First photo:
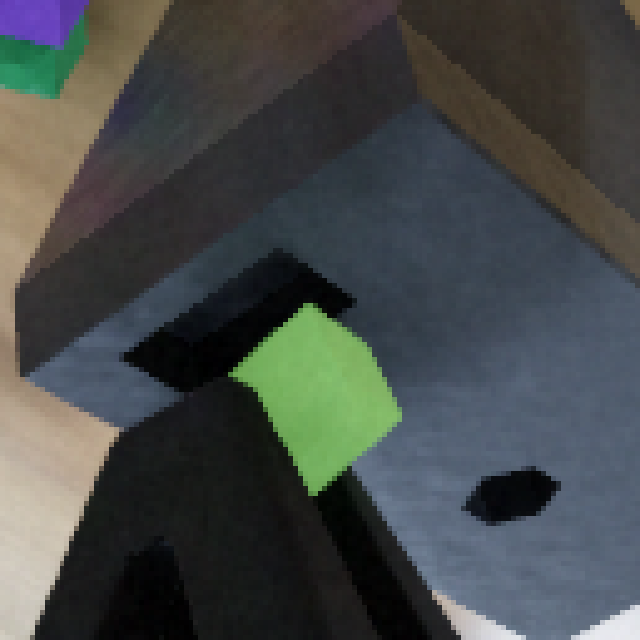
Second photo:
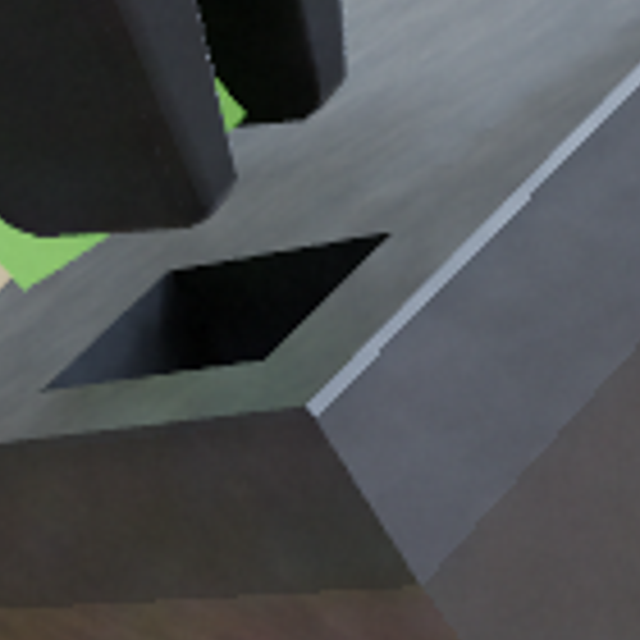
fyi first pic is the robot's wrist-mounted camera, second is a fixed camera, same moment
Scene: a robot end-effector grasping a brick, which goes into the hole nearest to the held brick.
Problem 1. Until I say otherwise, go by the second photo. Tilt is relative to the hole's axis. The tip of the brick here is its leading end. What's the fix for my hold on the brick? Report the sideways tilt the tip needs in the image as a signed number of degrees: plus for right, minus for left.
-10.0°
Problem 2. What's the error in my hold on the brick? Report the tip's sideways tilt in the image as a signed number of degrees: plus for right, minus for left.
10.0°
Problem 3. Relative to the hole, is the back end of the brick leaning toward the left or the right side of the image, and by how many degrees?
Toward the left side, 10.0 degrees
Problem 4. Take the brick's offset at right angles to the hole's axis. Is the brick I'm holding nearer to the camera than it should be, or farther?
It's farther than it should be.
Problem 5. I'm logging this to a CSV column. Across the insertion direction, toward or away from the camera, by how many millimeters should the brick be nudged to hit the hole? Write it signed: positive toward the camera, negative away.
2
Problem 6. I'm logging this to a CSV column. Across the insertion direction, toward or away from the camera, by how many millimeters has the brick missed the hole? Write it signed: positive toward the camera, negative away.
-2
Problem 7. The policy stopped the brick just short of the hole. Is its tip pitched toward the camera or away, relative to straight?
Its tip is pitched toward the camera.
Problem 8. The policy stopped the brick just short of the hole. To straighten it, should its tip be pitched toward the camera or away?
Its tip should be pitched away from the camera.
